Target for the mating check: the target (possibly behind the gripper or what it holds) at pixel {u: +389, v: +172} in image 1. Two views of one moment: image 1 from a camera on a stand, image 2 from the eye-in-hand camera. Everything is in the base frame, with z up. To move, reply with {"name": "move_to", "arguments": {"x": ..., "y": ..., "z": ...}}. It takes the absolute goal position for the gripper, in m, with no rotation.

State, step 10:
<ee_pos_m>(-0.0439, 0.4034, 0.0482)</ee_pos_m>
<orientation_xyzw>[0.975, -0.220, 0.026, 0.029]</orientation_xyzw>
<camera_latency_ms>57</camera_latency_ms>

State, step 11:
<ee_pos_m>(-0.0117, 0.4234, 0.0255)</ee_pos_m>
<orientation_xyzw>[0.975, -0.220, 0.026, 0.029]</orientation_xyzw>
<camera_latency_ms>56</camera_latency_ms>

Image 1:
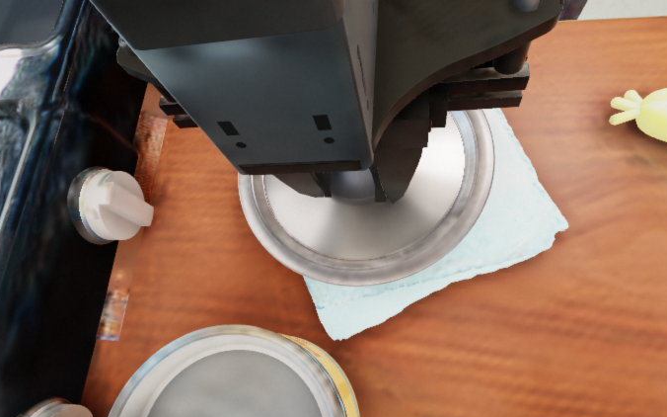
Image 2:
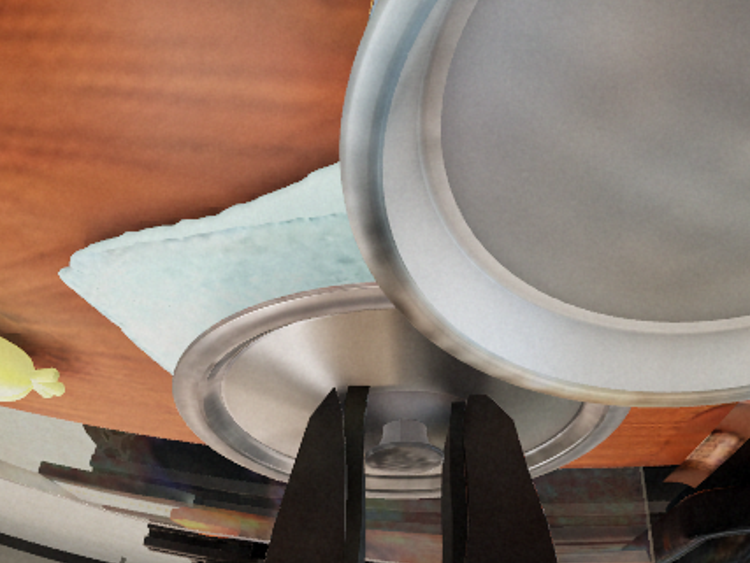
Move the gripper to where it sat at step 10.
{"name": "move_to", "arguments": {"x": -0.0439, "y": 0.4034, "z": 0.0482}}
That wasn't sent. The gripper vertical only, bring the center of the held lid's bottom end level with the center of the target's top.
{"name": "move_to", "arguments": {"x": -0.0117, "y": 0.4234, "z": 0.0127}}
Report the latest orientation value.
[0.975, -0.220, 0.026, 0.029]
